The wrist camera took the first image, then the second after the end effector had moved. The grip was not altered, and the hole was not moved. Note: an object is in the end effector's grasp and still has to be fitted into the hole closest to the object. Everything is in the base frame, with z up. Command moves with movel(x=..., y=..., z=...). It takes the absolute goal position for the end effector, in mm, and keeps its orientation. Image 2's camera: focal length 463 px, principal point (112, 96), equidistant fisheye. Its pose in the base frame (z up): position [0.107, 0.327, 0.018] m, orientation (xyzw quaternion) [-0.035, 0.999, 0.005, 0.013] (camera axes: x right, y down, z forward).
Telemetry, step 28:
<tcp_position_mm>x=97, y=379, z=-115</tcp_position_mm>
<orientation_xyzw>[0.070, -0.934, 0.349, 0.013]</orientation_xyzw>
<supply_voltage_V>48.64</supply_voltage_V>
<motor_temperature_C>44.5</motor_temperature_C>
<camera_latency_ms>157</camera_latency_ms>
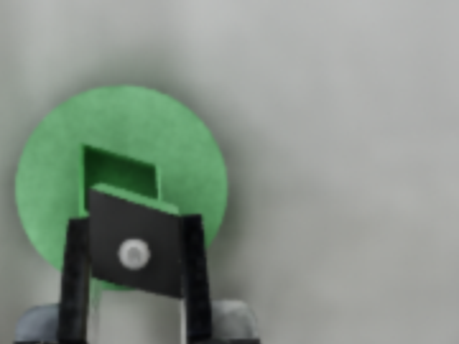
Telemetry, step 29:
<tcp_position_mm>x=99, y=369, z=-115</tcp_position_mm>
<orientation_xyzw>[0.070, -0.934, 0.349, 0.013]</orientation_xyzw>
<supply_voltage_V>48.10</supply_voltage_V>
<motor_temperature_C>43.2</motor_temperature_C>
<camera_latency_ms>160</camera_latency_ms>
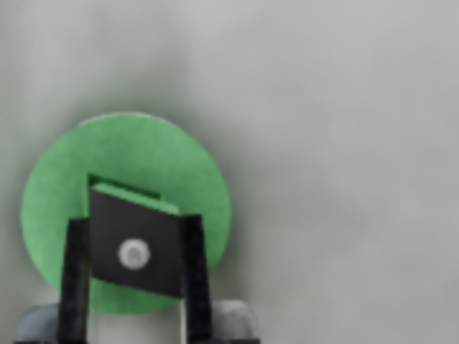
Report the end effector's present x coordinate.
99
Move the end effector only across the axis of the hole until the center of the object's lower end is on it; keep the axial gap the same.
movel(x=103, y=369, z=-115)
